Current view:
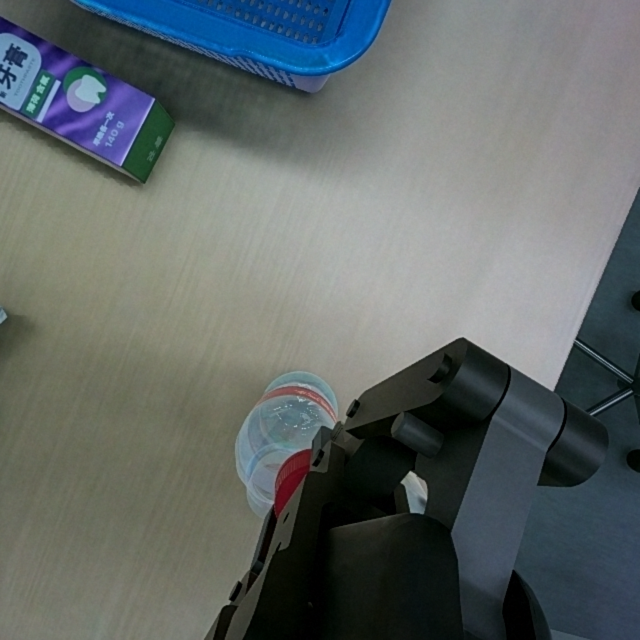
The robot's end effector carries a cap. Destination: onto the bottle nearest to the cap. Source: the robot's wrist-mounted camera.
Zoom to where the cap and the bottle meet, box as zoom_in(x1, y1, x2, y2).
zoom_in(160, 320, 430, 590)
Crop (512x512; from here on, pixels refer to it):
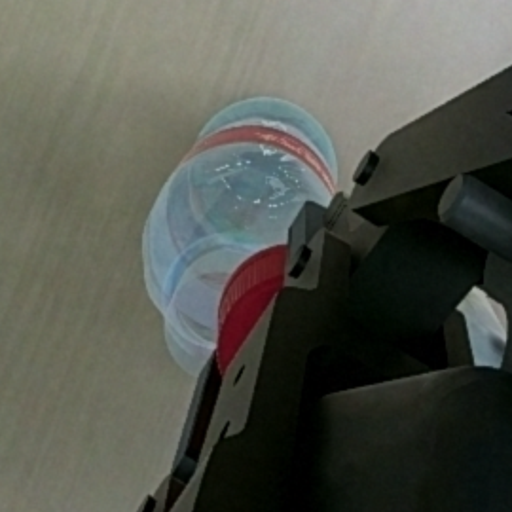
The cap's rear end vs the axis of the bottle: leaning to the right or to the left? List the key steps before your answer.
Leading end at (291,314)
10 mm back along its center line: (293,339)
If it were straight, that would be at (289,337)
The difference has a component of 4.1 px to the right
At about 5.4 px/mm, that's 4.1 / 5.4 = 0.8 mm
Its rear end leans asin(0.8 / 10) = 5° that way, so its leading end points to the left
Answer: Right
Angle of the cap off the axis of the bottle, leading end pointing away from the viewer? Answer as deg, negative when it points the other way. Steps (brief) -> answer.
Leading end at (291,314)
10 mm back along its center line: (293,339)
If it were straight, that would be at (289,337)
The difference has a component of 1.4 px away from the viewer
At about 5.35 px/mm, that's 1.4 / 5.35 = 0.3 mm
Its rear end leans asin(0.3 / 10) = 2° that way, so its leading end points toward the viewer
Answer: -2
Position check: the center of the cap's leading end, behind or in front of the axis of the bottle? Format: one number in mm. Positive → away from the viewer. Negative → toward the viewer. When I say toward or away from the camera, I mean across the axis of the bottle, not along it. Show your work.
Leading end at (291,314), bottle at (227,300)
Gap along the axis ≈ 31.2 mm
Pushed straight on, it lands at (295,258)
Its miss has a component of 53.4 px toward the viewer
Scale that way ≈ 4.15 px/mm
Offset = 53.4 / 4.15 = 12.9 mm
Answer: -12.9
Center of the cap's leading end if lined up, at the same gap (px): (210,364)
